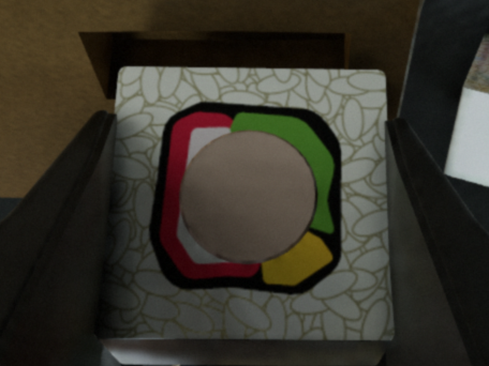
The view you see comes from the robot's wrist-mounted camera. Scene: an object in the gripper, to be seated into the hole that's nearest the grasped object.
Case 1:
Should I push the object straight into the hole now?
Not yet. Move the object 5.2 mm left and 1.8 mm farther from the camera. Then guide it straight in.

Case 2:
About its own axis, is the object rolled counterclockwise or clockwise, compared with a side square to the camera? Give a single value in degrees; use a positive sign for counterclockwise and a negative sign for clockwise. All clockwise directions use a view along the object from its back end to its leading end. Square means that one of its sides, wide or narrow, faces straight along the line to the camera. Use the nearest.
2

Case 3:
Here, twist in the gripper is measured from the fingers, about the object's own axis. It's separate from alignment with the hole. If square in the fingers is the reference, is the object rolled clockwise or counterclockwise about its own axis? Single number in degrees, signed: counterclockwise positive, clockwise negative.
1

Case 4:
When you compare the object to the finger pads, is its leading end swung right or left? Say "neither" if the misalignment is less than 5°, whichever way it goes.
neither

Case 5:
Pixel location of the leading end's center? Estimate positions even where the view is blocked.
[254, 97]

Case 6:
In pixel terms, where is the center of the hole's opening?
[220, 68]

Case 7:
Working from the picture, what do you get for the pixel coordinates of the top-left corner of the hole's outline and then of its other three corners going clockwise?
[77, 30], [351, 31], [345, 101], [106, 100]

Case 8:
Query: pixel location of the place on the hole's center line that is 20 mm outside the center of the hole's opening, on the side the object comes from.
[213, 194]

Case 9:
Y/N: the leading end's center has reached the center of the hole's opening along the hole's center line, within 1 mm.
No

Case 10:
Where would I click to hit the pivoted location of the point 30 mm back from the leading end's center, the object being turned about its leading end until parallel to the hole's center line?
[247, 303]

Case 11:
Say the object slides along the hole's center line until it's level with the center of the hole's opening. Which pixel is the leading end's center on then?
[255, 64]

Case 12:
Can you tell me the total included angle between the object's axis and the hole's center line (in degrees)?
2°
